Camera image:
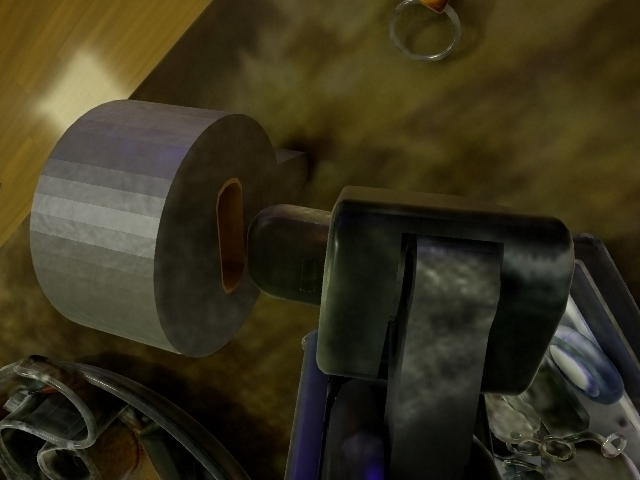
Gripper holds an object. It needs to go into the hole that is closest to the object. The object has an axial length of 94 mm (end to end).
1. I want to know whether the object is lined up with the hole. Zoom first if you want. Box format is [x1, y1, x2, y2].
[160, 90, 390, 320]
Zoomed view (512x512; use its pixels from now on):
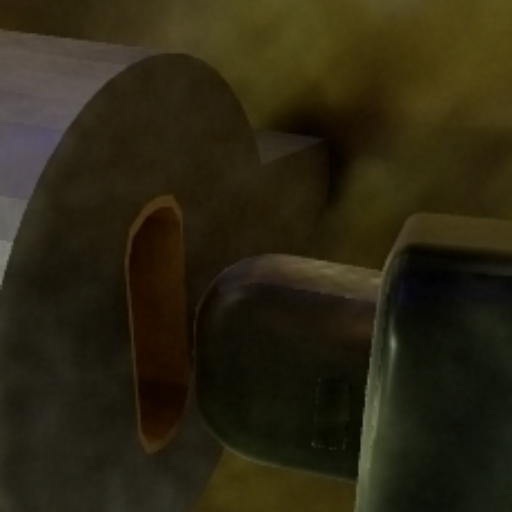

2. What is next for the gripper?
Tilt the object's rear end 8° closer to the camera, pivoting on its leading end. Move the object 0.2 cm up in the image and 0.7 cm closer to the camera. Then guide it straight in.

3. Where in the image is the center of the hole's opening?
(160, 329)

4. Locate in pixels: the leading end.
(196, 348)

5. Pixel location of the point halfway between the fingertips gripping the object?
(474, 384)

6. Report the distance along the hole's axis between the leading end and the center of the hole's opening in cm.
0.3 cm

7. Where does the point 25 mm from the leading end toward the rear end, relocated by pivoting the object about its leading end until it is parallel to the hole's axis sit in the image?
(342, 379)

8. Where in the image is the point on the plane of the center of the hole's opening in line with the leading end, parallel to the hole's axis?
(178, 344)
